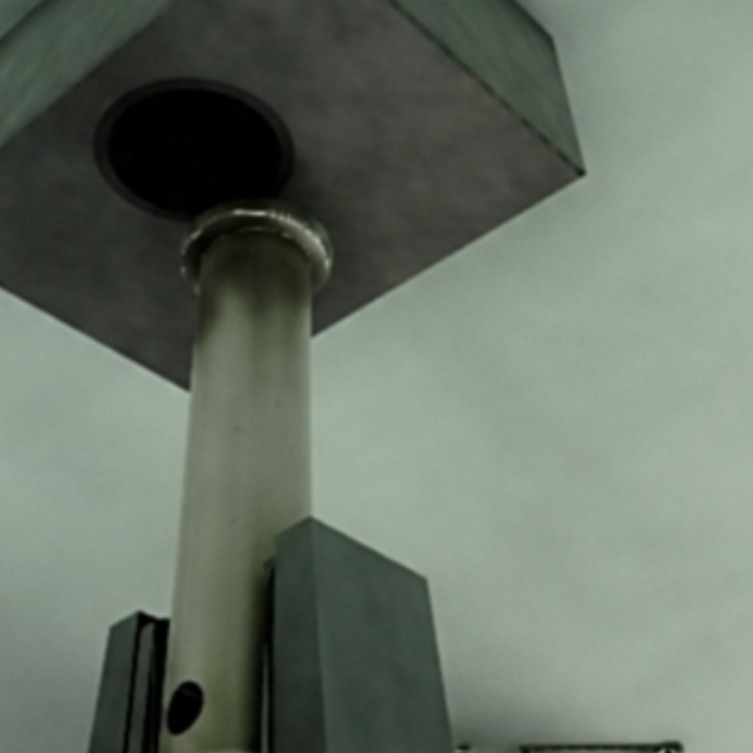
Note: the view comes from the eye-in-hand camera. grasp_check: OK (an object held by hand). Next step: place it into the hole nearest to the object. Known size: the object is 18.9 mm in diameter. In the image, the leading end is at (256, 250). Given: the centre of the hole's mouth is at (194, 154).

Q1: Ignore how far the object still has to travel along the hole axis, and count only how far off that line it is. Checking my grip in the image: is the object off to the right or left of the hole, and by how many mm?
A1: Right, 8.6 mm
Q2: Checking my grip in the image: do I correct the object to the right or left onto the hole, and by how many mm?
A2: Left, 8.6 mm
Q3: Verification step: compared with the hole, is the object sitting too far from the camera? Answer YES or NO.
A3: YES
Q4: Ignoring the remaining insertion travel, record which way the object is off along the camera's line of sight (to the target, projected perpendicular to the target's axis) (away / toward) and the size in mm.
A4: Away, 7.8 mm
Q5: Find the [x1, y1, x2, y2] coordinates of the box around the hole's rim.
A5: [108, 89, 281, 214]
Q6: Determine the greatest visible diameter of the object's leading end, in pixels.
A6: 151
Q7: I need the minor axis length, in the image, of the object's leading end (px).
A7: 105
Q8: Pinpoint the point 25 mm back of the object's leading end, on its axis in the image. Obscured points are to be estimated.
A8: (250, 413)
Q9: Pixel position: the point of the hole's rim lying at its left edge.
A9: (107, 148)
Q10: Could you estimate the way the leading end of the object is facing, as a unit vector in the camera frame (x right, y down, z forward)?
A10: [-0.05, -0.65, 0.76]
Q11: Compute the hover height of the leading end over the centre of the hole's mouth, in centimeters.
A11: 0.83
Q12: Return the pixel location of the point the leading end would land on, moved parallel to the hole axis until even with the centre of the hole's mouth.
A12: (258, 202)
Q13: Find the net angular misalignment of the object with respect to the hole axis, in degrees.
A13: 3
